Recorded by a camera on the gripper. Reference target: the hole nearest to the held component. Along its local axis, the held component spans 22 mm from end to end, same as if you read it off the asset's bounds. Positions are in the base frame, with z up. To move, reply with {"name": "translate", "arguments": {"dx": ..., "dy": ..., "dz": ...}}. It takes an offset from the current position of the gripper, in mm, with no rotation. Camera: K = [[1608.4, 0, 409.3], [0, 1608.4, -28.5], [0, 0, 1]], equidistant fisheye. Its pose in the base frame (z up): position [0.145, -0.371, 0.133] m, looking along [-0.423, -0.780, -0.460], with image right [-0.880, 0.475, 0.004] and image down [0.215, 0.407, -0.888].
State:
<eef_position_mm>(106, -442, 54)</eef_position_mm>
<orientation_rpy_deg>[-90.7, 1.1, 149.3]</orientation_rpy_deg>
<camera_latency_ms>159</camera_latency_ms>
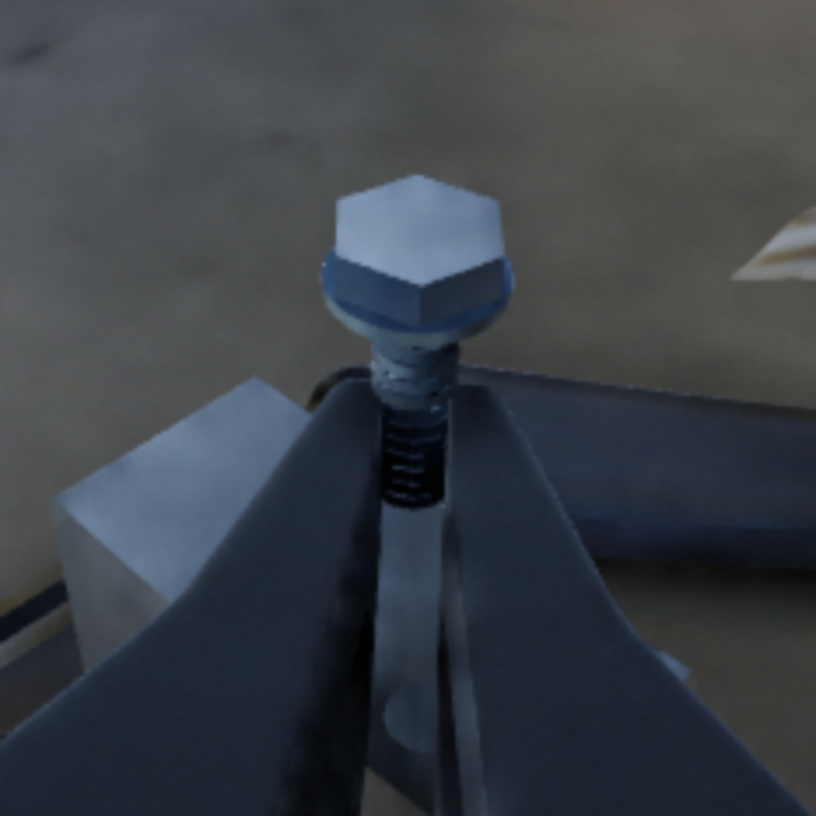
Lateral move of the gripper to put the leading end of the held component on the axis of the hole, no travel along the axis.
{"name": "translate", "arguments": {"dx": 3, "dy": 8, "dz": 0}}

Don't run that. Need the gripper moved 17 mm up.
{"name": "translate", "arguments": {"dx": 0, "dy": 0, "dz": 17}}
